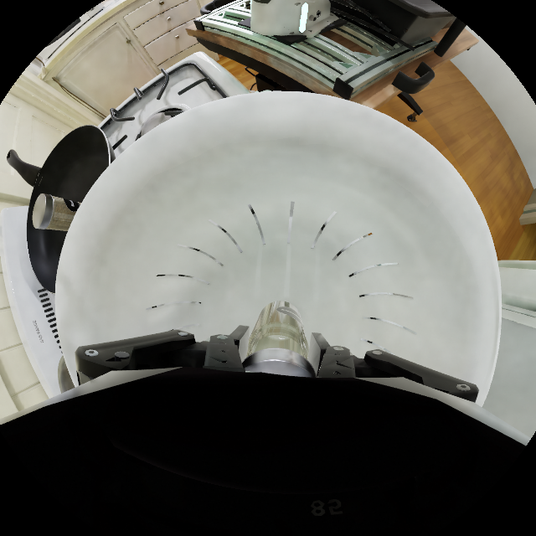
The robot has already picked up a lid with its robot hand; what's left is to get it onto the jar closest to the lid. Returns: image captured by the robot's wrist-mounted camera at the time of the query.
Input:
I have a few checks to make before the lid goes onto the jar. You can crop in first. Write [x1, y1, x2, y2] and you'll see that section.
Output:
[220, 300, 350, 430]
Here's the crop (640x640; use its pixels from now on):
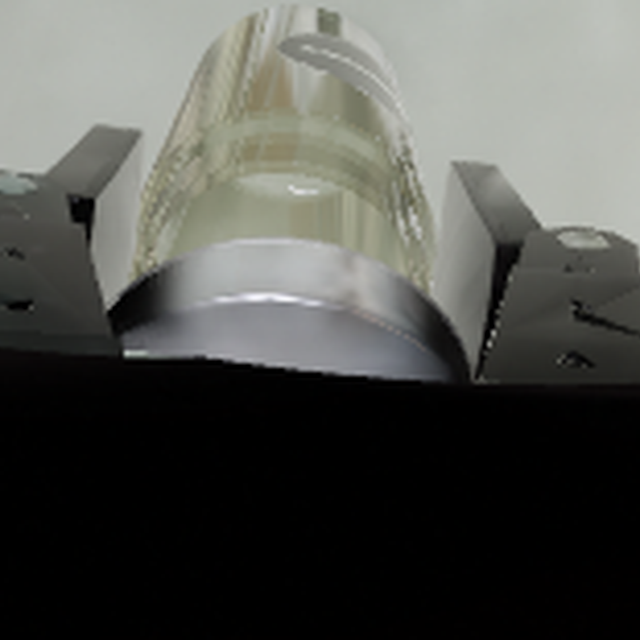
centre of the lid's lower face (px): (273, 409)
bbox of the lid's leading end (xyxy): [76, 234, 473, 552]
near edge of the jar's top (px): (290, 159)
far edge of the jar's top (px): (268, 424)
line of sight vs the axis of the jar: 27°
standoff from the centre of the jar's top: 19.1 mm
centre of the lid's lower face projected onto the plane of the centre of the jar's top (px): (280, 330)

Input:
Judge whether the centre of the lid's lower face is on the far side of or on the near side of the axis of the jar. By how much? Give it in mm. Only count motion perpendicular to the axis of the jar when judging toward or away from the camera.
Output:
far side, 4.4 mm

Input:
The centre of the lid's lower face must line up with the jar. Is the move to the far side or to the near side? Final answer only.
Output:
near side

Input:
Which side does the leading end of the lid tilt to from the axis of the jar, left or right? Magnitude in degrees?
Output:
left, 1°
